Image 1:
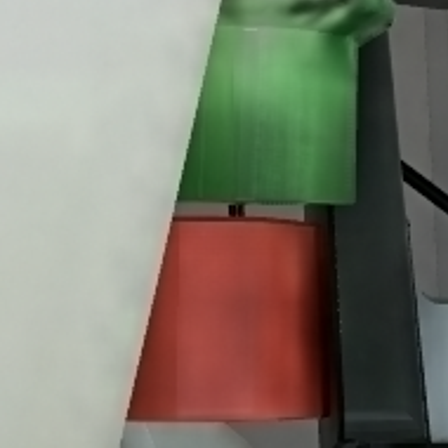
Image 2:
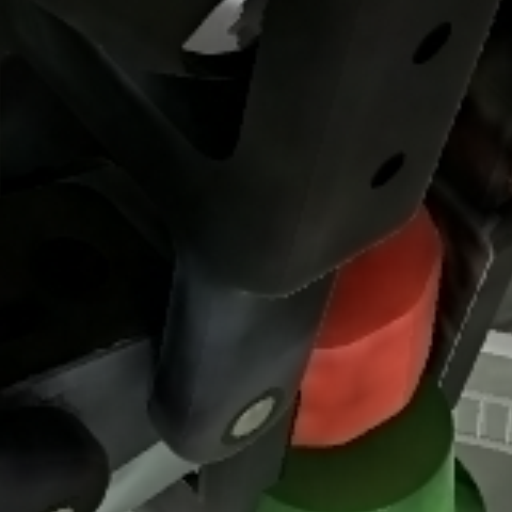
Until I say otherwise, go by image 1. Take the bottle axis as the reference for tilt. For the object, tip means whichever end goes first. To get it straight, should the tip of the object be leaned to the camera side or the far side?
Lean it 6° to the camera side.
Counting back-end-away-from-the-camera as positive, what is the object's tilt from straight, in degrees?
-6 degrees
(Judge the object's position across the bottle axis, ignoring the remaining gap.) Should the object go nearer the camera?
Yes
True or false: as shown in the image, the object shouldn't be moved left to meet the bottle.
True
